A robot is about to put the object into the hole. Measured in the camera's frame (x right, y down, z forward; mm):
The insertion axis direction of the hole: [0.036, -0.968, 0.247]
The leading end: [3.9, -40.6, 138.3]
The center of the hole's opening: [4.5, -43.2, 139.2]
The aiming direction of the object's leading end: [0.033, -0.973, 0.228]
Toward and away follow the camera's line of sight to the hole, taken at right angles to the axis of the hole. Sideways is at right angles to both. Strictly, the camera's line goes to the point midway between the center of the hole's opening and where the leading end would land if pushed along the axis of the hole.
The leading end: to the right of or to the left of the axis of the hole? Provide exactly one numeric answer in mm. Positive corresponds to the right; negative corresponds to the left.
-0.4
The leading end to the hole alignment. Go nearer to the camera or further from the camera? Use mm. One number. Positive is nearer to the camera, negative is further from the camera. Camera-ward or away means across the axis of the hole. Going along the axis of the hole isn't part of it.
-0.3
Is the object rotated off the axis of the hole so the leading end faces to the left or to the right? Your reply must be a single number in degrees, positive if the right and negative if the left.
0
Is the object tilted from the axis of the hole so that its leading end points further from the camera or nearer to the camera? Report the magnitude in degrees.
1 deg nearer
